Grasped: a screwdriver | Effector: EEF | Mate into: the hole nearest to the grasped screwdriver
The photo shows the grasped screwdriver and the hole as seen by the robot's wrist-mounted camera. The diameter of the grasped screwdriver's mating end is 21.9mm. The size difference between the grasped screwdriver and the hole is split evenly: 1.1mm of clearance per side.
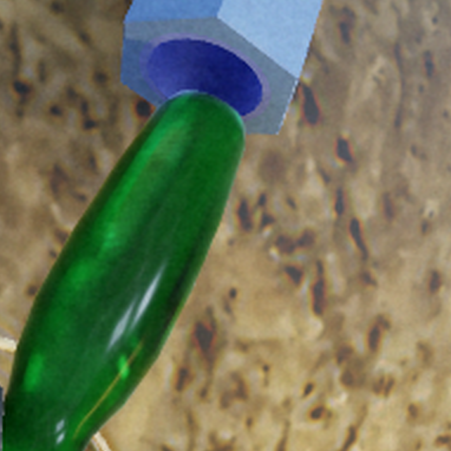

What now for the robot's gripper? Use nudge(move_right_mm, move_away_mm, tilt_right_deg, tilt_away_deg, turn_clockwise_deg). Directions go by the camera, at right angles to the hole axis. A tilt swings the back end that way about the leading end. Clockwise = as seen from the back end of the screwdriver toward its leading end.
nudge(-3.3, -0.4, 5, 1, 0)
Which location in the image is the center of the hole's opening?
(203,80)
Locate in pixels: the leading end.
(209,112)
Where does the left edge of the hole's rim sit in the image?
(147,58)
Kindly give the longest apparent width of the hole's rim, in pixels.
122 px
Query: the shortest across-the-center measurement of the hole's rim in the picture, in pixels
71 px
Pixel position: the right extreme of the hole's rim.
(260,102)
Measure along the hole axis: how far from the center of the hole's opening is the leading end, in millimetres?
6 mm
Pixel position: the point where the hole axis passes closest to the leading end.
(194,105)
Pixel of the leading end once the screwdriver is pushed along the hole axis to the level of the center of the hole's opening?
(218,87)
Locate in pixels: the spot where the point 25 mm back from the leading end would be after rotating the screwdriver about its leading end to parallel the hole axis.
(167,220)
